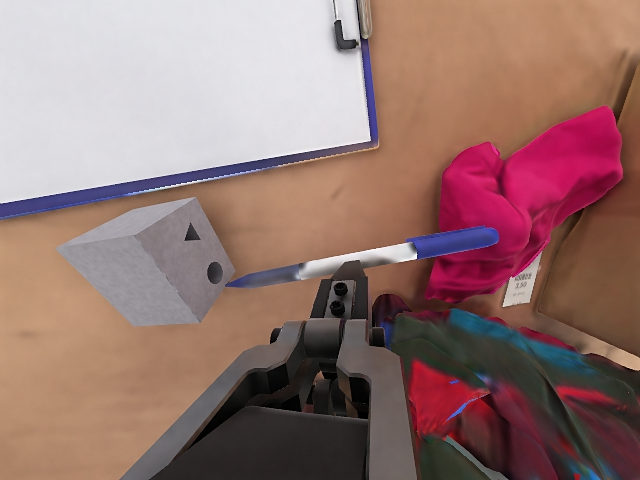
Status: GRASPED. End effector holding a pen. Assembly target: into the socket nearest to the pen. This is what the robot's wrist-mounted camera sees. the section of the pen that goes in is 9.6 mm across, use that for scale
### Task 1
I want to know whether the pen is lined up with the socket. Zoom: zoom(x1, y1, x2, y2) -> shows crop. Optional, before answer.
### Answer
zoom(180, 240, 280, 340)
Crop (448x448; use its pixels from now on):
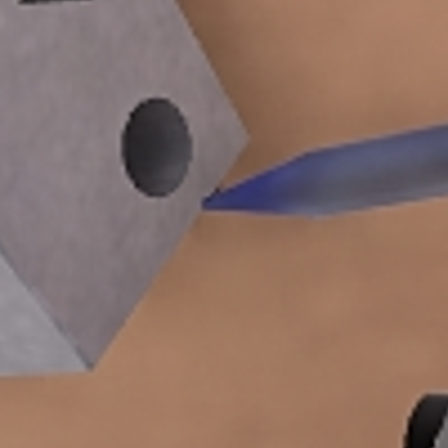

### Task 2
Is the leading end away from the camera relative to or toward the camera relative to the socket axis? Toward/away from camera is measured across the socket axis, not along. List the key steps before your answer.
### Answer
Leading end at [204, 204], socket at [158, 147]
Gap along the axis ≈ 8.4 mm
Pushed straight in, it lands at [151, 209]
Its miss has a component of 9.3 px toward the camera
Scale that way ≈ 4.99 px/mm
Offset = 9.3 / 4.99 = 1.9 mm
Answer: Toward

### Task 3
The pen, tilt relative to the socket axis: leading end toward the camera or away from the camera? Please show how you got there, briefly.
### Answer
Leading end at [204, 204]
30 mm back along its center line: [413, 165]
If it were straight, that would be at [404, 186]
The difference has a component of 12.8 px away from the camera
At about 3.4 px/mm, that's 12.8 / 3.4 = 3.8 mm
Its back end leans asin(3.8 / 30) = 7° that way, so its leading end points toward the camera
Answer: Toward

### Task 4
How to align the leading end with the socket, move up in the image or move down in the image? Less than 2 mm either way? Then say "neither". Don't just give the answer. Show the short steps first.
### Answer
Leading end at [204, 204], socket at [158, 147]
Gap along the axis ≈ 8.4 mm
Pushed straight in, it lands at [151, 209]
Its miss has a component of 61.7 px down in the image
Scale that way ≈ 7.19 px/mm
Offset = 61.7 / 7.19 = 8.6 mm
Answer: Up

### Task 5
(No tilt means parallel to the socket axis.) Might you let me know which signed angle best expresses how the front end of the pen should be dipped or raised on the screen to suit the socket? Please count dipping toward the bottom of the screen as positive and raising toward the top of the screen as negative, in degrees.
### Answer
-5°

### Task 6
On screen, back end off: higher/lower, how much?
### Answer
Higher, 5°
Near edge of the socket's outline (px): [121, 149]
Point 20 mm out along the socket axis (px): [283, 133]
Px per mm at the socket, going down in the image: 7.1
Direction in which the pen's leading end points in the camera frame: [-0.98, 0.19, 0.08]
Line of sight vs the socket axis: 51°
